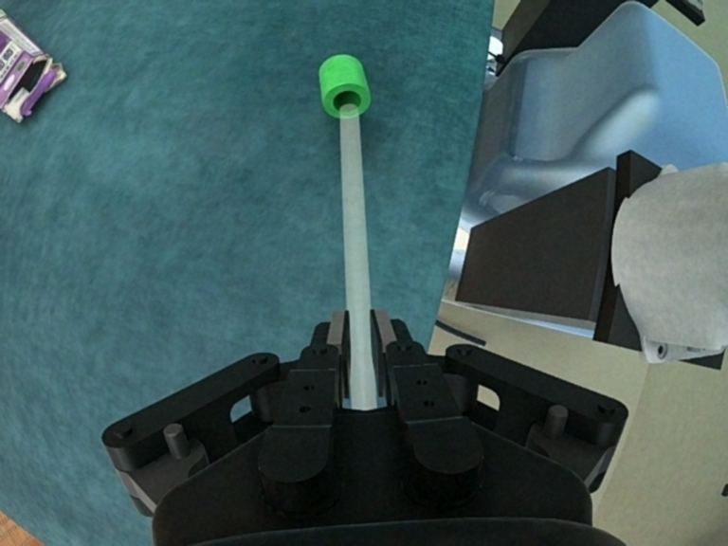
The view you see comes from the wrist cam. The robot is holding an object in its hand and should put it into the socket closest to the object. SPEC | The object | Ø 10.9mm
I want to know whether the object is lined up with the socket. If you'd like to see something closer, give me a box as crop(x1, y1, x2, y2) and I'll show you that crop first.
crop(310, 70, 410, 170)
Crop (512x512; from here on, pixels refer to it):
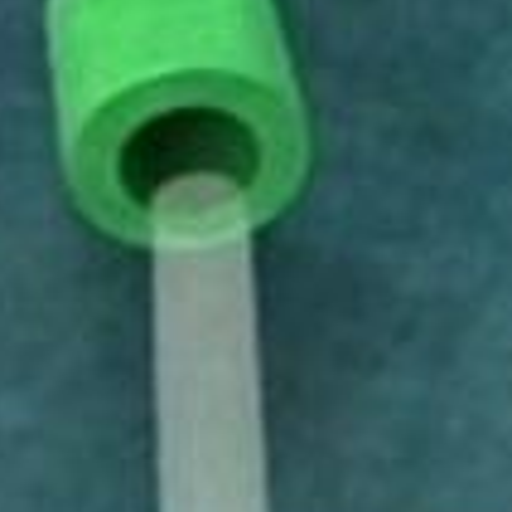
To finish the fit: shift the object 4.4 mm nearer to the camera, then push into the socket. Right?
Not yet. Tilt the object's back end 6° to the right and 5° nearer to the camera, pivoting on its leading end. Then make that move, and slide it straight in.
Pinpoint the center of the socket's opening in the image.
[189, 162]
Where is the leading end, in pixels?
[199, 206]
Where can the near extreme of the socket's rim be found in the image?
[178, 107]
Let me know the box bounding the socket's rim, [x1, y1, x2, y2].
[116, 106, 261, 215]
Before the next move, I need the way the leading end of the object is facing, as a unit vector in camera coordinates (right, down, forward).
[-0.05, -0.95, 0.29]
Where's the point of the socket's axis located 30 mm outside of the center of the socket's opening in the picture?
[226, 345]
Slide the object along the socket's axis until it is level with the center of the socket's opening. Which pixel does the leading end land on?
[196, 189]
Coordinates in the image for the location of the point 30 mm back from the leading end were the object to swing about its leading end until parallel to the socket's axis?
[237, 392]
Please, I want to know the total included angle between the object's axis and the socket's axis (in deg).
8°
